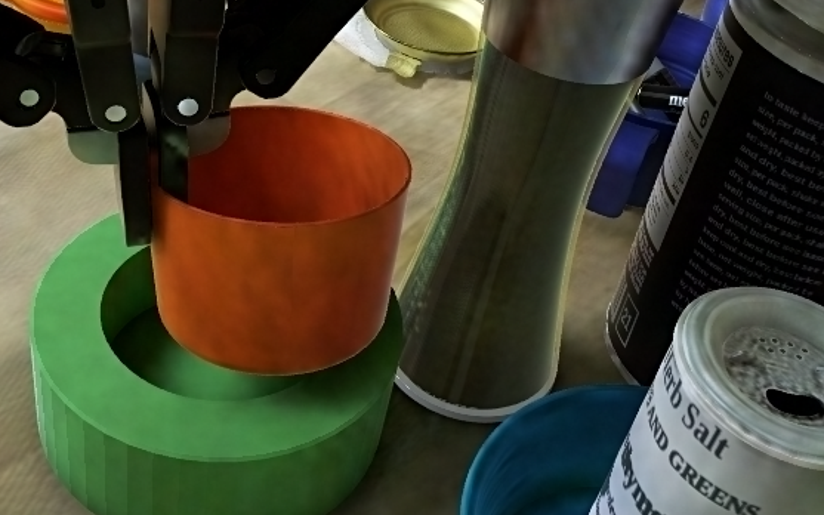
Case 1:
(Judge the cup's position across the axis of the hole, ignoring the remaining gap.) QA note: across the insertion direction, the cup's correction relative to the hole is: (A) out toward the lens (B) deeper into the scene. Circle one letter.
B

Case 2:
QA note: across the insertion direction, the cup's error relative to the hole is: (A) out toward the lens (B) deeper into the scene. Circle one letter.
A

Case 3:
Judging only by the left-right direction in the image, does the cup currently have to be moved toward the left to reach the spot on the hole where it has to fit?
Yes

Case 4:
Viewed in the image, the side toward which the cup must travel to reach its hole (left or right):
Left

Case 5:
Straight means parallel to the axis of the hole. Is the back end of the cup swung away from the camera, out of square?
Yes

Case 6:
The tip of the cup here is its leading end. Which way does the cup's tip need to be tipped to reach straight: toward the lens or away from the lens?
Away from the lens, by 11°.

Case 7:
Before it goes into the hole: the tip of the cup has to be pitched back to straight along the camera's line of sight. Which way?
Away from the lens

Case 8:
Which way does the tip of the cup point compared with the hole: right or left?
Right

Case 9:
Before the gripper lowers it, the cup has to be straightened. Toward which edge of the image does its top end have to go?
Right

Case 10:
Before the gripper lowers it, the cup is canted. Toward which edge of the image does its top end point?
Left
